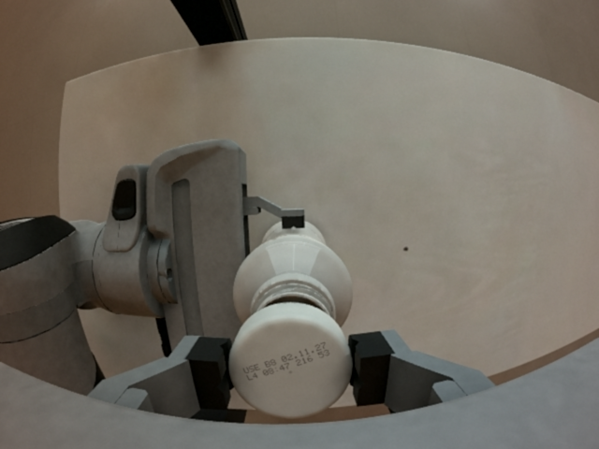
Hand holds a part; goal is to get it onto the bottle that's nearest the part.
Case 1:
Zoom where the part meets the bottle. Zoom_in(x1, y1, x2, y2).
zoom_in(170, 229, 390, 449)
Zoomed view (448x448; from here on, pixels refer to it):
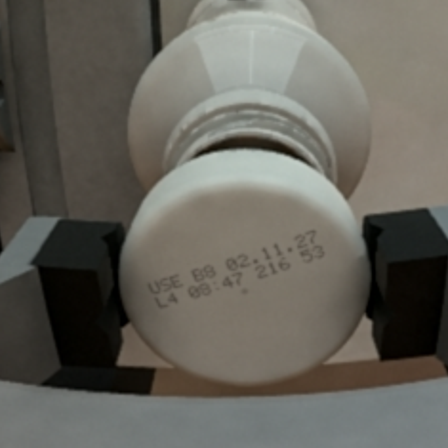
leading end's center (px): [245, 256]
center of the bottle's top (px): [248, 205]
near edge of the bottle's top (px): [250, 129]
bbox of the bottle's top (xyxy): [168, 130, 330, 271]
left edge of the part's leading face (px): [130, 251]
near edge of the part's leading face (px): [246, 148]
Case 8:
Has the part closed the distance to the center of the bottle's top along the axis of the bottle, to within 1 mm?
no
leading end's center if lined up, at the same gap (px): [248, 265]
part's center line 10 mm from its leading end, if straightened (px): [244, 290]
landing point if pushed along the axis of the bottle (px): [246, 197]
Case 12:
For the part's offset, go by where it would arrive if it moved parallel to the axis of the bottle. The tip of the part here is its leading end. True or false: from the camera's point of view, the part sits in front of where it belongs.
True
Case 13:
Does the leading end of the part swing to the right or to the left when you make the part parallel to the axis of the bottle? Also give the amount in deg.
0°
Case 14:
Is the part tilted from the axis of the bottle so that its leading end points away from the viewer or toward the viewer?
away
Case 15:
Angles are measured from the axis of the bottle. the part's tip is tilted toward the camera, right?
no
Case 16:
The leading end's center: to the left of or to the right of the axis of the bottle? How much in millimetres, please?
left, 0.6 mm
